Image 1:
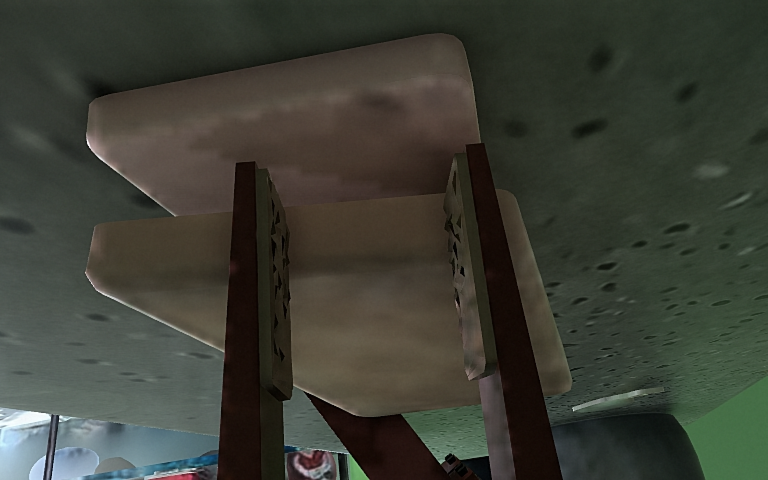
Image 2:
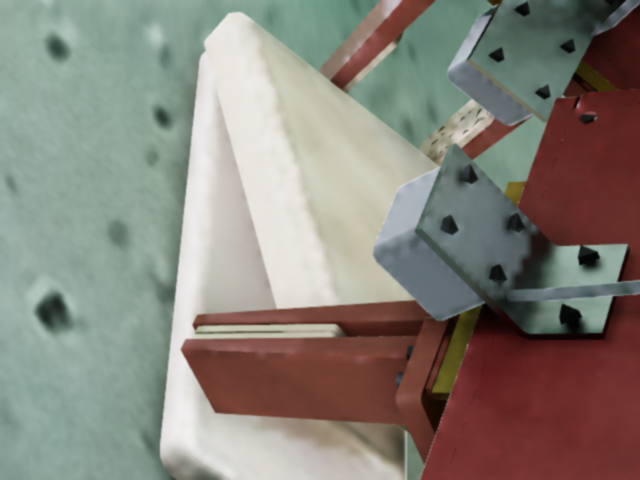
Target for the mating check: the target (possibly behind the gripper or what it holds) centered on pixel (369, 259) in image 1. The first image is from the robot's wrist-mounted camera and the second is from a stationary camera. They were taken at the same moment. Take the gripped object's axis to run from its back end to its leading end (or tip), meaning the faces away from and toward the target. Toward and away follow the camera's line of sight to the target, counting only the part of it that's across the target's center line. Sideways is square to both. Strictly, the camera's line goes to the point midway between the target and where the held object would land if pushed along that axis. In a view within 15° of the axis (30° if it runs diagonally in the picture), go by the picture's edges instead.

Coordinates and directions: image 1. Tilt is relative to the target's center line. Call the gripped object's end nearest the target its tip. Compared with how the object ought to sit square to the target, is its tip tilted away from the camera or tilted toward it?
Away from the camera

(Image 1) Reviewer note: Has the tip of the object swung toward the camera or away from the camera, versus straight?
The tip has swung 7.9° away from the camera.

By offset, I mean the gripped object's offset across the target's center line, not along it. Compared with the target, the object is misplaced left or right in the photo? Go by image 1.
Right
